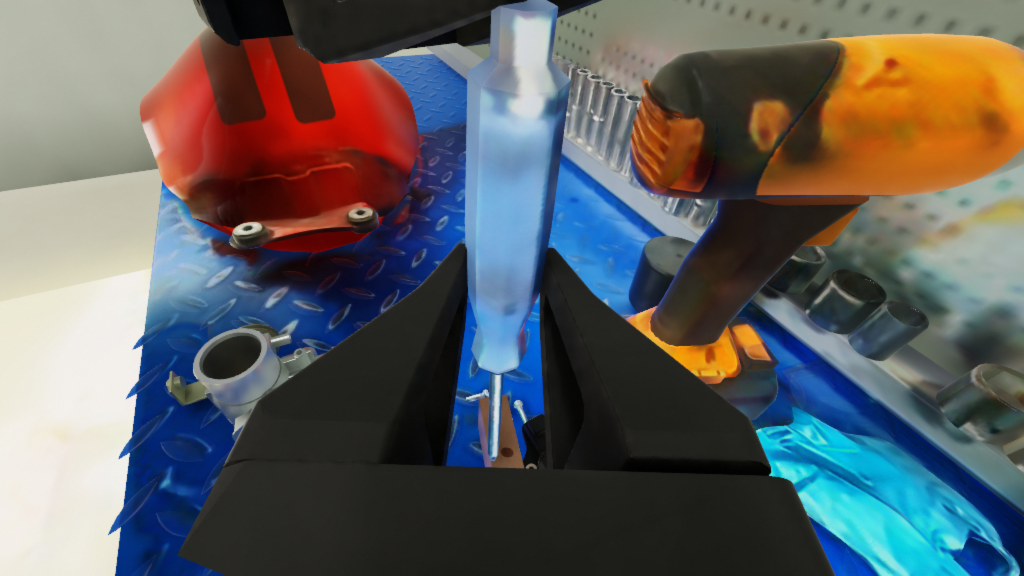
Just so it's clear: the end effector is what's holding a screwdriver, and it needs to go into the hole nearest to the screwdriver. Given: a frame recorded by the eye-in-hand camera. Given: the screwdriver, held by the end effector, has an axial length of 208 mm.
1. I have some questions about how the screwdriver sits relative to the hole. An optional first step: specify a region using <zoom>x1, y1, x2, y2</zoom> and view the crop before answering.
<zoom>440, 430, 540, 530</zoom>
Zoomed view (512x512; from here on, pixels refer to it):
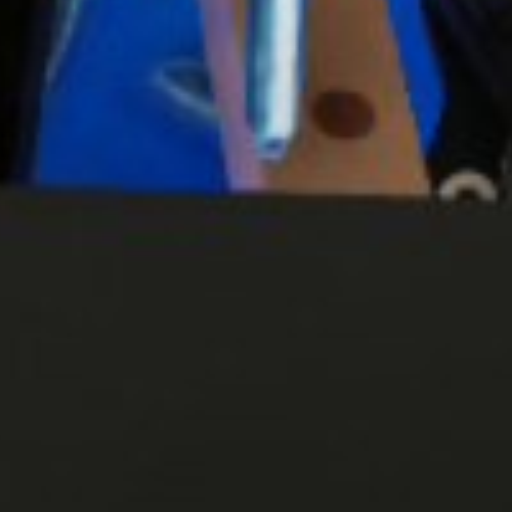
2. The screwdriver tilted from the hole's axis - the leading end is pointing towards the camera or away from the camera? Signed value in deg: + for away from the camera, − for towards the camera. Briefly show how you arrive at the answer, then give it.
If it were straight, the screwdriver would be seen about 22° from end-on
It's seen about 22° from end-on
Its rear end leans 22 - 22 = 0°
=> 0
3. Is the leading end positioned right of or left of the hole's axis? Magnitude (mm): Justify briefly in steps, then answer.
Leading end at (270, 150), hole at (343, 114)
Gap along the axis ≈ 0.1 mm
Pushed straight in, it lands at (270, 150)
Its miss has a component of 68.7 px left
Scale that way ≈ 9.24 px/mm
Offset = 68.7 / 9.24 = 7.4 mm
=> Left, 7.4 mm
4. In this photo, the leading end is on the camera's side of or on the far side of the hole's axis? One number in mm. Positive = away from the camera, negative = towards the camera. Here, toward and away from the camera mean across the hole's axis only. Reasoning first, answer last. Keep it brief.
Leading end at (270, 150), hole at (343, 114)
Gap along the axis ≈ 0.1 mm
Pushed straight in, it lands at (270, 150)
Its miss has a component of 45.2 px towards the camera
Scale that way ≈ 9.28 px/mm
Offset = 45.2 / 9.28 = 4.9 mm
=> -4.9
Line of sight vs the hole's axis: 23 degrees
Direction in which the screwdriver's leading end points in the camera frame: [-0.06, 0.71, 0.70]
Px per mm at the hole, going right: 9.2
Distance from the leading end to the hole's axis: 8.9 mm
